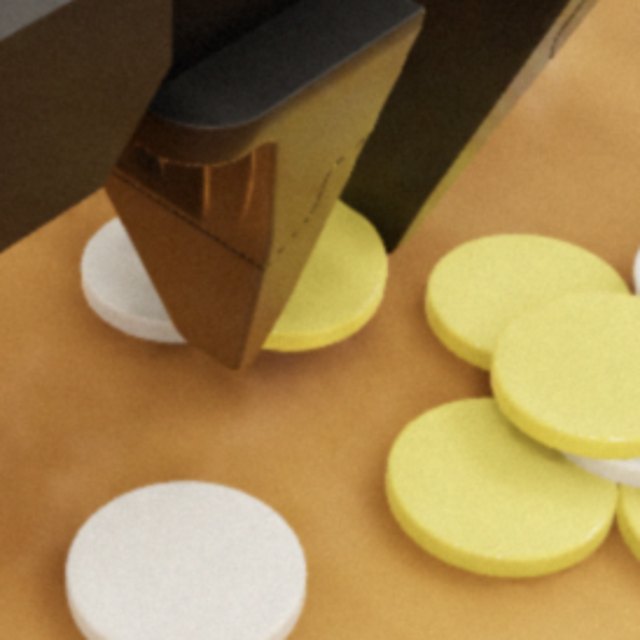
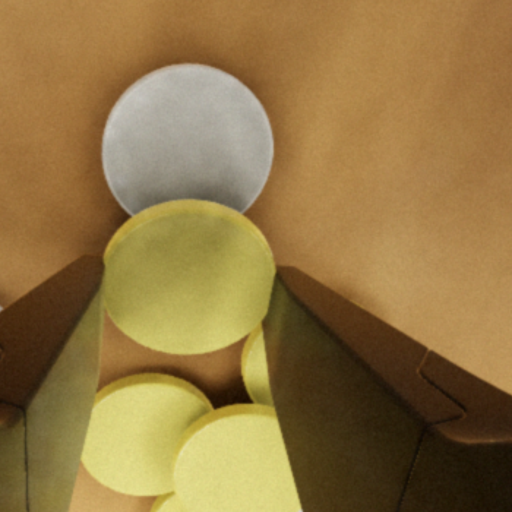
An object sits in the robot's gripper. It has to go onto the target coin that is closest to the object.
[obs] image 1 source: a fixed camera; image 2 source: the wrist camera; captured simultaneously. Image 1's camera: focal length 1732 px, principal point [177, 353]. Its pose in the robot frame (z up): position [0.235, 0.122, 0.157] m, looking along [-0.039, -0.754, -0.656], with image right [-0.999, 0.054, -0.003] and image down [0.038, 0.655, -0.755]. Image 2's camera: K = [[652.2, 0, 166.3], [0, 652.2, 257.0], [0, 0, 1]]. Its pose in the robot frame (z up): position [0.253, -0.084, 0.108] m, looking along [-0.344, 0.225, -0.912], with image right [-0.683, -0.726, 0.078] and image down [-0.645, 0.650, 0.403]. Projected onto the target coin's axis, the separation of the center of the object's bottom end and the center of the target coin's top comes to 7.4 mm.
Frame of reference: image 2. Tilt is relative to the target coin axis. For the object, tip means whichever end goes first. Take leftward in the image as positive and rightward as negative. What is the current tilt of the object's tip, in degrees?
-6°

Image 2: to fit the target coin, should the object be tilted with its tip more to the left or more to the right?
left

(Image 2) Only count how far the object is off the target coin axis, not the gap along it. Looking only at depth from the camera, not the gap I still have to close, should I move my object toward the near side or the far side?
Toward the near side.

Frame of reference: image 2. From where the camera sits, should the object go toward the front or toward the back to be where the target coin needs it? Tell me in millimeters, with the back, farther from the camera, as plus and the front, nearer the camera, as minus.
-17.1 mm

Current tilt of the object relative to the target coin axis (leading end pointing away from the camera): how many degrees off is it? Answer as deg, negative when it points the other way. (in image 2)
-7
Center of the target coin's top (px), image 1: [180, 260]
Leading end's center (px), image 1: [279, 272]
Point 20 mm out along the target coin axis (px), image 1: [180, 143]
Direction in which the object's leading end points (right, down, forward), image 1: [-0.06, 0.65, 0.76]
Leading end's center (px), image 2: [187, 275]
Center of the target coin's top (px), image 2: [188, 155]
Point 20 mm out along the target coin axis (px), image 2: [204, 194]
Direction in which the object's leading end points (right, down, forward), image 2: [-0.01, -0.53, 0.85]
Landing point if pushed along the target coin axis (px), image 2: [182, 256]
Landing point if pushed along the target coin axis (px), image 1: [277, 315]

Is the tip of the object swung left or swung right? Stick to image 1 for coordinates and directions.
It's swung left.
